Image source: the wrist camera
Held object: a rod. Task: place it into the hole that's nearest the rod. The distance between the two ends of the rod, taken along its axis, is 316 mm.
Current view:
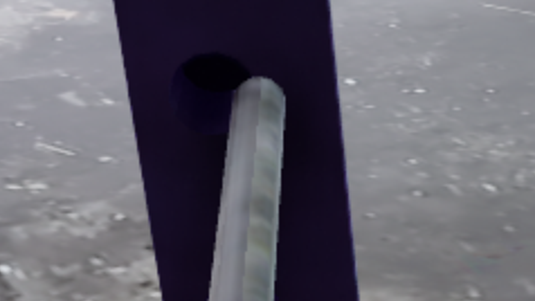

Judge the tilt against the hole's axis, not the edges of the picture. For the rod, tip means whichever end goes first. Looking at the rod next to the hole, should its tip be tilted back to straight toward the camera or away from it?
Its tip should be tilted back away from the camera.

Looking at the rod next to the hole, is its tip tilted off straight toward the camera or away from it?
Its tip is tilted off toward the camera.

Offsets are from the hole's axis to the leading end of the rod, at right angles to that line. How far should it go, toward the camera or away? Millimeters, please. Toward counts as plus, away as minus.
-1 mm

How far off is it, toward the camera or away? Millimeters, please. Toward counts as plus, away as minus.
+1 mm

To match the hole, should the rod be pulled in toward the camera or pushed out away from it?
Pushed out

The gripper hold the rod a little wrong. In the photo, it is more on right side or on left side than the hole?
Right side
